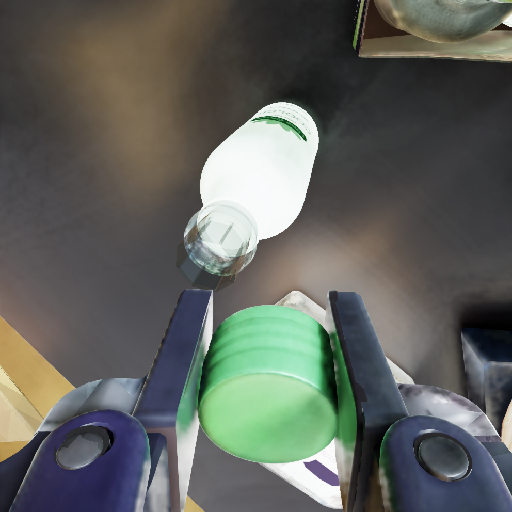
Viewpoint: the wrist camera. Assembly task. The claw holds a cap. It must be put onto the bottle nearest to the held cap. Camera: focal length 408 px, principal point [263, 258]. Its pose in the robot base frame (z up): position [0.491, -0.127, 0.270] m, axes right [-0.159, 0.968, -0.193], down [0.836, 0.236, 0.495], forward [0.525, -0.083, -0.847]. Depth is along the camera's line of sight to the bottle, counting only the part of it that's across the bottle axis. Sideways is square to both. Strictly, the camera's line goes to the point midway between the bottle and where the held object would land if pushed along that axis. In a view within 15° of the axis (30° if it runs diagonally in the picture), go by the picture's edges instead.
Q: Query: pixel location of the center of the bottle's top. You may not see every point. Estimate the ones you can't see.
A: [206, 264]
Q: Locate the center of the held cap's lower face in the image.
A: [272, 351]
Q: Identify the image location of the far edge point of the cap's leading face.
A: [250, 390]
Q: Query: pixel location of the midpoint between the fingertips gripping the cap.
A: [272, 329]
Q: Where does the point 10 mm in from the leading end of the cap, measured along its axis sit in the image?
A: [269, 388]
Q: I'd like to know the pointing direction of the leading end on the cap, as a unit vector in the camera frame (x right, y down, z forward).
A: [0.06, -0.50, 0.86]
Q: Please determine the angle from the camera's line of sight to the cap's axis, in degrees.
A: 43
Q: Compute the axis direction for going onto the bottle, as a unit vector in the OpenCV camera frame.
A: [0.19, -0.49, 0.85]
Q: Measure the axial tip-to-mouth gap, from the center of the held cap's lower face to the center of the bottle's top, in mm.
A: 43
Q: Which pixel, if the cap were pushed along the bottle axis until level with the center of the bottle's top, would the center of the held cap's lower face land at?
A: [297, 252]
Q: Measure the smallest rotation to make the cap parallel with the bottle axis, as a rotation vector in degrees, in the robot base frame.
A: [7, 1, 0]
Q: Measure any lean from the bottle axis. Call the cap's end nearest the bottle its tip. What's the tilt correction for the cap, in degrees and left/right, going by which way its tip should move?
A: 7° right
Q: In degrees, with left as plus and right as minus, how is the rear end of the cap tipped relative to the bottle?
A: -7°
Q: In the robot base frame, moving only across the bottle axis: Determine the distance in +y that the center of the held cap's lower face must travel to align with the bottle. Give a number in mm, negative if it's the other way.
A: -27
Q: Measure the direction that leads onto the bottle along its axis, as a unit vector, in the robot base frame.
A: [0.00, 0.00, -1.00]
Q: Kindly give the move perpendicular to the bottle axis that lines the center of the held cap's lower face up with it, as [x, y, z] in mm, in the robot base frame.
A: [12.3, -27.2, 0.0]
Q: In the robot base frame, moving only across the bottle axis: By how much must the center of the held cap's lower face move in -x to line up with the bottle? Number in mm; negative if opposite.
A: -12
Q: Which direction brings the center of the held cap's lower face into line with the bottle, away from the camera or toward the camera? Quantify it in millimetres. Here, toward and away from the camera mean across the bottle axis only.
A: 18 mm away
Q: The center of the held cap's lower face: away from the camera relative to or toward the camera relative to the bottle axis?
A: Toward
